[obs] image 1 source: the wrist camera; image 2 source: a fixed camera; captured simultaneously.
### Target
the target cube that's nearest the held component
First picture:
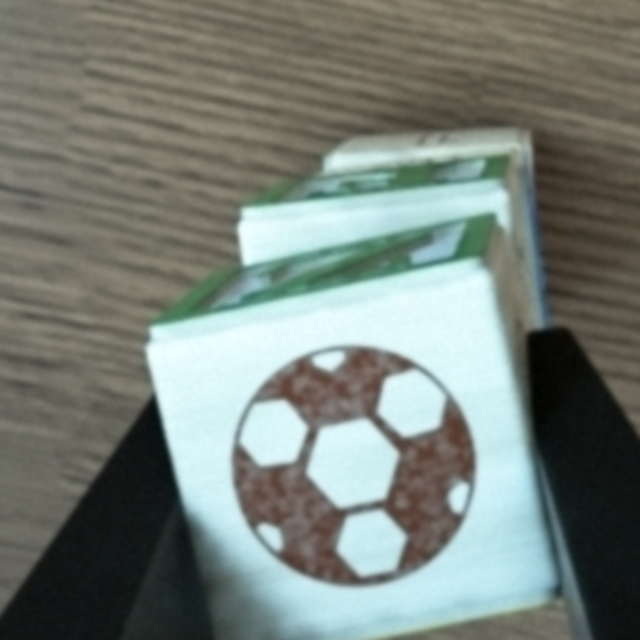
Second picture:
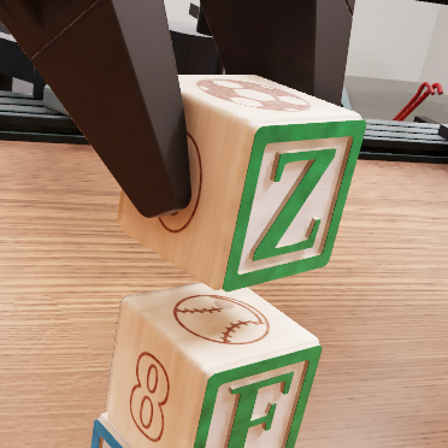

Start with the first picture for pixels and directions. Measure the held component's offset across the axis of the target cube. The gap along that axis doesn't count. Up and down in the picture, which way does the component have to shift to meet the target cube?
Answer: Up
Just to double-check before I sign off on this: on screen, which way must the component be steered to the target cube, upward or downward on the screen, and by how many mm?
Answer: Upward, 2.8 mm
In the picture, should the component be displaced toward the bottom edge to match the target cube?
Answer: No
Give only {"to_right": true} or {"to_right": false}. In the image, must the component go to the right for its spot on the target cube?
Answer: {"to_right": false}
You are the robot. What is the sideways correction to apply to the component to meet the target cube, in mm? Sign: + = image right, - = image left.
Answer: -1.1 mm
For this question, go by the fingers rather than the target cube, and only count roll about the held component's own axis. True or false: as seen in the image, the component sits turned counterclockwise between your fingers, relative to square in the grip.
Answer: True
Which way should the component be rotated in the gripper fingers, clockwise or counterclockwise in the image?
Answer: Clockwise
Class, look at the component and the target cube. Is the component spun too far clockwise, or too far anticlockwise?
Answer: anticlockwise
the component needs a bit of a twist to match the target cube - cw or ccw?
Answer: cw
